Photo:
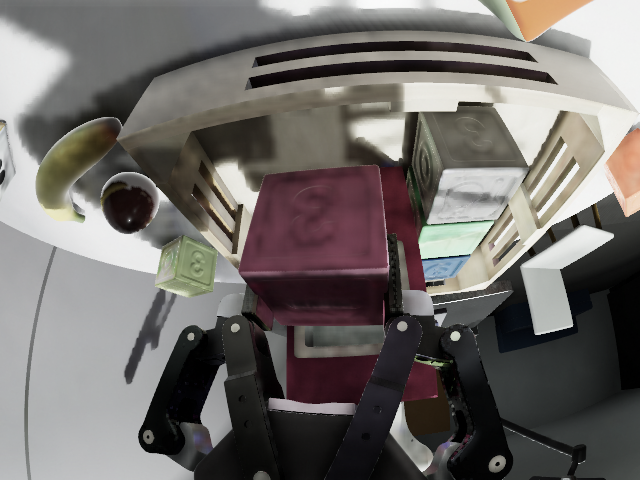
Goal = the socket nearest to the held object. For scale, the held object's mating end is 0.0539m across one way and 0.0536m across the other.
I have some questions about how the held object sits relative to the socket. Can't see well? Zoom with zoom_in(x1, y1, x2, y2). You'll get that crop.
zoom_in(230, 170, 440, 380)
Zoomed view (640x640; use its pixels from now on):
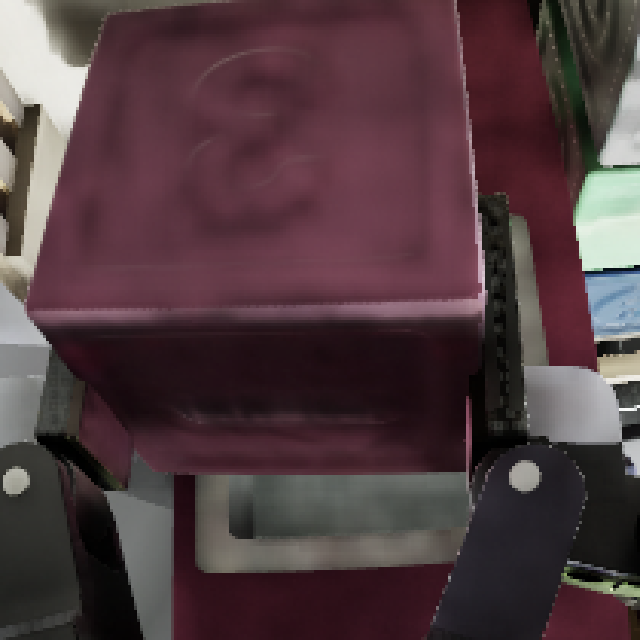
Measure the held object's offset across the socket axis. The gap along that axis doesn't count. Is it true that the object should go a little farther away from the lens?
No
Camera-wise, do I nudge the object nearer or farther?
nearer
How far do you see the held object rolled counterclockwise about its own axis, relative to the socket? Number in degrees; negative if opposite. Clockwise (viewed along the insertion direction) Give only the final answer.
-3.5
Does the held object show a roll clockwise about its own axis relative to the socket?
Yes
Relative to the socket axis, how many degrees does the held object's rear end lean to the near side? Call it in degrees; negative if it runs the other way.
-9.6
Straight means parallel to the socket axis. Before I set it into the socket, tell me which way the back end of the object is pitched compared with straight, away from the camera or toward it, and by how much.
Away from the camera by 9.6°
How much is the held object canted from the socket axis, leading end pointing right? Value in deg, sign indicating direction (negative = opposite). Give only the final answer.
0.6
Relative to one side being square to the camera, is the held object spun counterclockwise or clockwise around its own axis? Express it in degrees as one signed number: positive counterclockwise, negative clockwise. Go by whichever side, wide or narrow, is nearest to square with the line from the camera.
-15.6
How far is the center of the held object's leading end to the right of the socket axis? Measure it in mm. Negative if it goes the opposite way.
-8
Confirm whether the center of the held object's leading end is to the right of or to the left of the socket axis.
Left
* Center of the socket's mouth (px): (372, 387)
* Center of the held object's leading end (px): (315, 335)
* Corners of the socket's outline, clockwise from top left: (228, 263), (500, 243), (533, 521), (228, 539)
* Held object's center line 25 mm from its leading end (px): (294, 257)
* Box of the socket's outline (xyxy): [228, 243, 533, 539]
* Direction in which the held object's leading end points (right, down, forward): [0.17, 0.59, 0.79]
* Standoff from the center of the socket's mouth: 16 mm
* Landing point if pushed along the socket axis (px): (323, 362)
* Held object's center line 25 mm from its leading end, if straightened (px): (300, 280)
